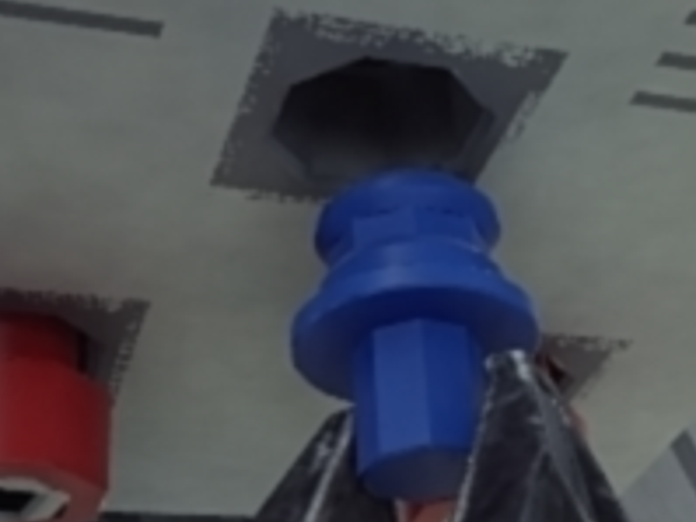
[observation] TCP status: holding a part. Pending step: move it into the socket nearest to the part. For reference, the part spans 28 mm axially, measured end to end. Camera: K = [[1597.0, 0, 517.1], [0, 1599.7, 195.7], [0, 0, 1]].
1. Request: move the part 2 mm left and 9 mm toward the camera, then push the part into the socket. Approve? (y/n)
Yes. It's already straight, so go ahead.
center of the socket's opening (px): (377, 127)
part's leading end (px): (406, 212)
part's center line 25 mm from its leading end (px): (423, 445)
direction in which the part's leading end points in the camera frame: [-0.10, -0.82, 0.56]
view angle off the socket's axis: 53.9°
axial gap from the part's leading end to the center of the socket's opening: 4 mm
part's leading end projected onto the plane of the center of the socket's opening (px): (403, 178)
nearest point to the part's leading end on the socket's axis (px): (379, 162)
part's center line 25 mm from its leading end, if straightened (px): (427, 447)
